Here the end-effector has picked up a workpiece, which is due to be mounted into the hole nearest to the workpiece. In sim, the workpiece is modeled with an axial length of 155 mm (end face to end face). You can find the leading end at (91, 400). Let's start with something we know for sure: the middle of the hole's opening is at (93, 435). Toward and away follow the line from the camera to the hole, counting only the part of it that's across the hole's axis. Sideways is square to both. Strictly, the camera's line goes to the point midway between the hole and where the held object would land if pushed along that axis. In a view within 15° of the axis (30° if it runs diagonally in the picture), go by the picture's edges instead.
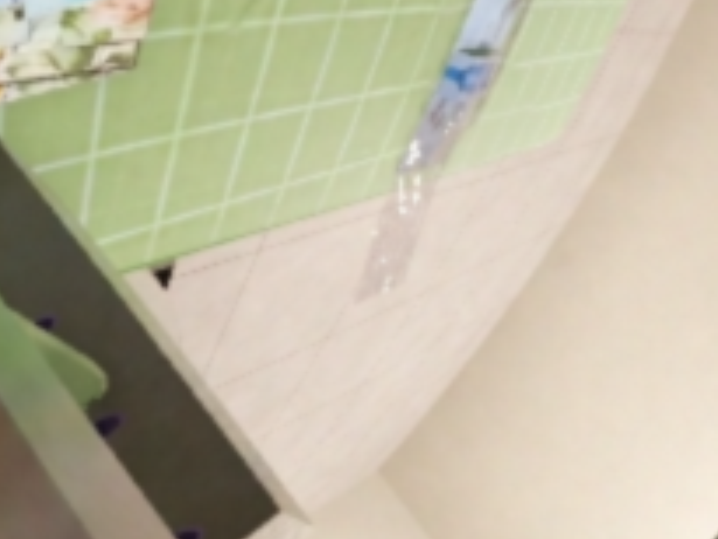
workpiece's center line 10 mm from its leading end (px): (70, 386)
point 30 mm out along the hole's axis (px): (34, 407)
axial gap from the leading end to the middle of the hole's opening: 18.5 mm
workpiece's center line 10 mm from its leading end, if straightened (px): (71, 388)
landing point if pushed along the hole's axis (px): (122, 417)
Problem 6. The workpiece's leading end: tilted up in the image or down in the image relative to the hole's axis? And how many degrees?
1.8° down
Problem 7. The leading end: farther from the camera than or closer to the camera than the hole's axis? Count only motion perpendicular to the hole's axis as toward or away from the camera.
closer
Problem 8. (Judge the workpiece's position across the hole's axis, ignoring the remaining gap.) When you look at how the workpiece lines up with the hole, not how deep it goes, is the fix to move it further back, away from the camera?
Yes
